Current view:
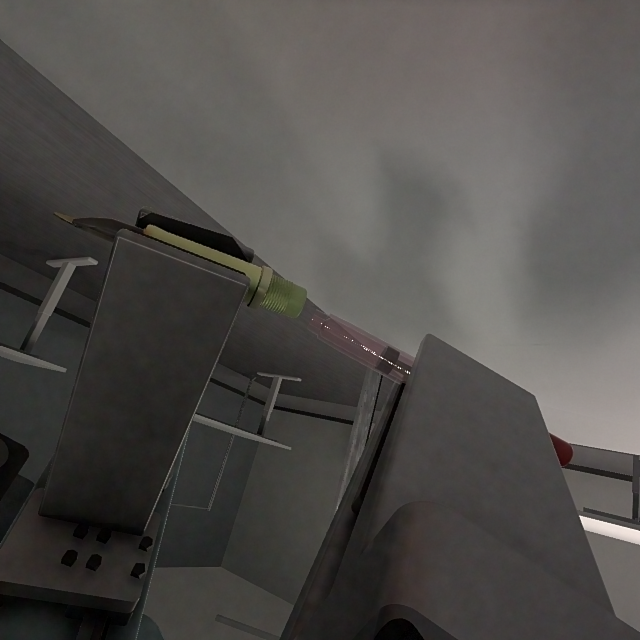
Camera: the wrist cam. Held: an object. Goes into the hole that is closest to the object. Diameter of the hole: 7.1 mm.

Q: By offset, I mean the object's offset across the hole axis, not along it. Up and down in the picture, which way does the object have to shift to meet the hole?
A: Up

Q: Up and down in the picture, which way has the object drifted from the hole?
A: Down

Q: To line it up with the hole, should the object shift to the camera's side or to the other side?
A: the other side

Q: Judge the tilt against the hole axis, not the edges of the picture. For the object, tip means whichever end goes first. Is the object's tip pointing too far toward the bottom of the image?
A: No

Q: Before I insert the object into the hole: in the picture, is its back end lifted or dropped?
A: Dropped

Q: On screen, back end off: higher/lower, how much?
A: Lower, 7°

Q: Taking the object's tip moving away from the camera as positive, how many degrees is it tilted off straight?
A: 17°

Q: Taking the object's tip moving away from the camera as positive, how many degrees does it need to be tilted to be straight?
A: -17°
